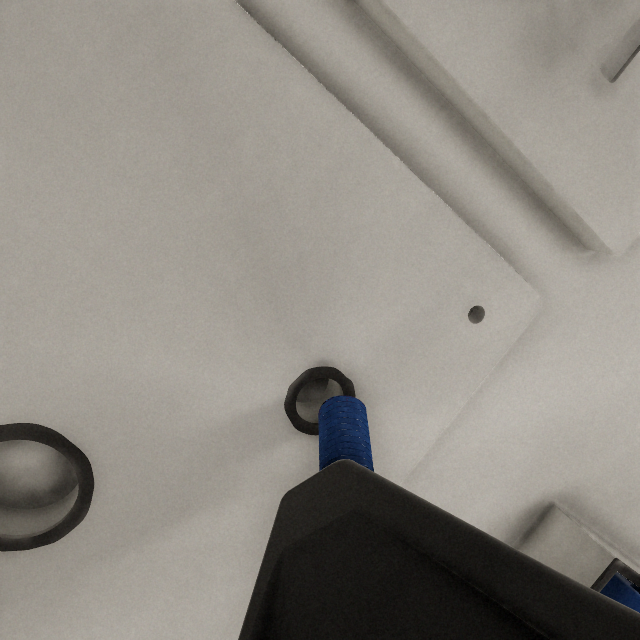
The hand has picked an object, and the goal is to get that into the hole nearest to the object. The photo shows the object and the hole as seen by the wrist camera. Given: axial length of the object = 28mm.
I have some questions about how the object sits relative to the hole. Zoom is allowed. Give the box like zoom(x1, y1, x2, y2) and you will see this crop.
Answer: zoom(290, 340, 430, 480)
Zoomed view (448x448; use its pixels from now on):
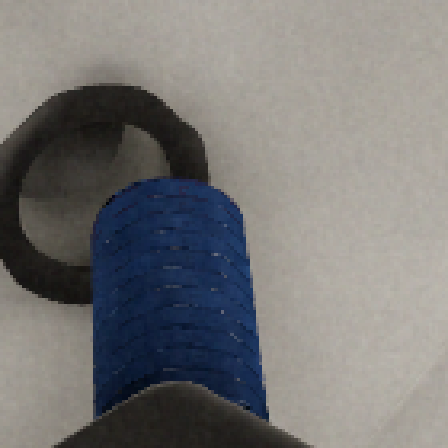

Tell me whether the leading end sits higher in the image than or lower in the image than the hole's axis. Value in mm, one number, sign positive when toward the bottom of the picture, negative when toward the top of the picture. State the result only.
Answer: 0.5

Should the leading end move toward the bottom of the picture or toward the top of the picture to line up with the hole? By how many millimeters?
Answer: 0.5 mm up

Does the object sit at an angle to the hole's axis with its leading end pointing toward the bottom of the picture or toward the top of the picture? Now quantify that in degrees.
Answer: 16° up

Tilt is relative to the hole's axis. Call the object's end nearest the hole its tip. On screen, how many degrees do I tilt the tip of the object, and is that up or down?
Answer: 16°, down
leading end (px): [167, 229]
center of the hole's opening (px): [98, 198]
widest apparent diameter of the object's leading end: 154 px
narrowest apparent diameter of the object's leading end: 118 px
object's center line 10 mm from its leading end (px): [177, 367]
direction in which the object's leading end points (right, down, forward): [-0.01, -0.52, 0.85]
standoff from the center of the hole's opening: 3.7 mm
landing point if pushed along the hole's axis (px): [146, 201]
